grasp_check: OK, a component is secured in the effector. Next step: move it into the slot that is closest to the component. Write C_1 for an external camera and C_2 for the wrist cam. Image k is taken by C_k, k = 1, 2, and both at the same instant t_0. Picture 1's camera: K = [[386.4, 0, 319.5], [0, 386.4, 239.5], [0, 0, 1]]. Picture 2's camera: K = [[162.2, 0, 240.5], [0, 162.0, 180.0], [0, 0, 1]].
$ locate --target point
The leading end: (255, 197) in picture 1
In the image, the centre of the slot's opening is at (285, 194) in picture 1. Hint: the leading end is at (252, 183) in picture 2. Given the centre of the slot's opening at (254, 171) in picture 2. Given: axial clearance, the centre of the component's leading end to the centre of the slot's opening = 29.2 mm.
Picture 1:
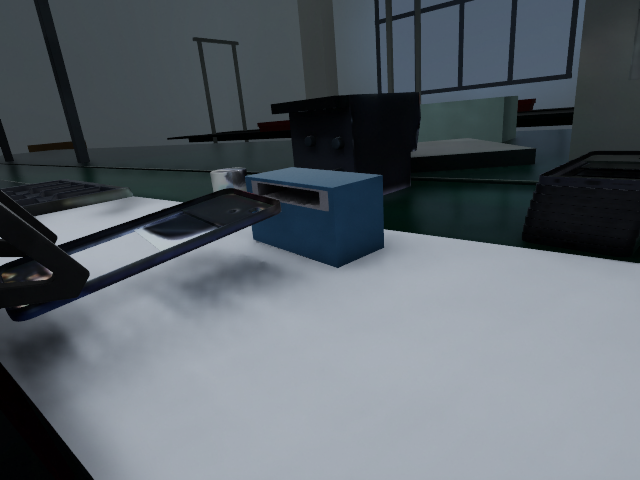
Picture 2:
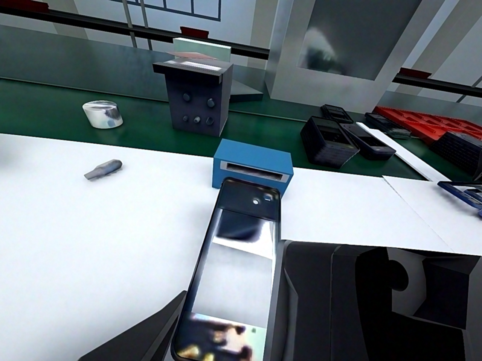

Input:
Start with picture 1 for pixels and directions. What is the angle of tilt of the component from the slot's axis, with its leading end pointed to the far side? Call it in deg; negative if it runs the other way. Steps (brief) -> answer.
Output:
Leading end at (255, 197)
50 mm back along its center line: (197, 219)
If it were straight, that would be at (195, 211)
The difference has a component of 0.9 px to the far side
At about 0.57 px/mm, that's 0.9 / 0.57 = 1.6 mm
Its rear end leans asin(1.6 / 50) = 2° that way, so its leading end points to the near side
Answer: -2
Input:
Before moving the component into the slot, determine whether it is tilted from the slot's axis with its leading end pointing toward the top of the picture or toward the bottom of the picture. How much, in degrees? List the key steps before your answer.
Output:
Leading end at (255, 197)
50 mm back along its center line: (197, 219)
If it were straight, that would be at (195, 211)
The difference has a component of 7.7 px toward the bottom of the picture
At about 1.43 px/mm, that's 7.7 / 1.43 = 5.4 mm
Its rear end leans asin(5.4 / 50) = 6° that way, so its leading end points toward the top of the picture
Answer: up, 6°
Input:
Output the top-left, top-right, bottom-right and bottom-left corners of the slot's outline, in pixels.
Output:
(257, 182), (319, 191), (320, 208), (258, 196)
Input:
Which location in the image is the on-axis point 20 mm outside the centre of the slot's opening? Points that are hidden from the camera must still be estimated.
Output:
(266, 199)
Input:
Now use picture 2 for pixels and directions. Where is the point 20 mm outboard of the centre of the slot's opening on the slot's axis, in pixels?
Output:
(253, 180)
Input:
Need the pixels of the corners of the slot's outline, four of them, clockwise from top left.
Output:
(227, 162), (283, 174), (280, 180), (226, 169)
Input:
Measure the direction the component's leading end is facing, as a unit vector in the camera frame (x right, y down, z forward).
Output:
[0.16, -0.73, 0.66]
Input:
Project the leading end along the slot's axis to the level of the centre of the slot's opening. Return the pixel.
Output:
(254, 170)
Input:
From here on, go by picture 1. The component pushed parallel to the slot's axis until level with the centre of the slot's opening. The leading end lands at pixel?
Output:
(285, 190)
